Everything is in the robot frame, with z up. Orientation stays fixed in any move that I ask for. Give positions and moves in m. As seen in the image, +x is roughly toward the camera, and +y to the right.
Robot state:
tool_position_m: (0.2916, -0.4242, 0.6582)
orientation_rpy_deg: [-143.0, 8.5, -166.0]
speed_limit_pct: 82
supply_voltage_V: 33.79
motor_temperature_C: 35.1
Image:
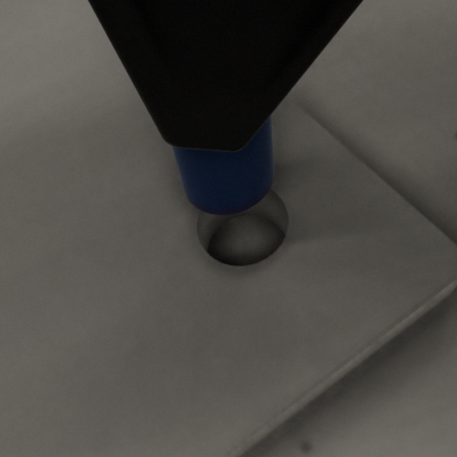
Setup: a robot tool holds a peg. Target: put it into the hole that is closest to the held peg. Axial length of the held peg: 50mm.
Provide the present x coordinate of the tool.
0.2916
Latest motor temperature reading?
35.1 C
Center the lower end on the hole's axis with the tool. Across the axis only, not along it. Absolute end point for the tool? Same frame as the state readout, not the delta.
(0.2965, -0.4231, 0.6582)
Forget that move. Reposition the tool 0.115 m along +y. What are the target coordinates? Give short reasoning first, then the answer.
Now at (0.2916, -0.4242, 0.6582)
Move by (0.0000, 0.1150, 0.0000)
x: 0.2916 + 0.0000 = 0.2916
y: -0.4242 + 0.1150 = -0.3092
z: 0.6582 + 0.0000 = 0.6582
=> (0.2916, -0.3092, 0.6582)
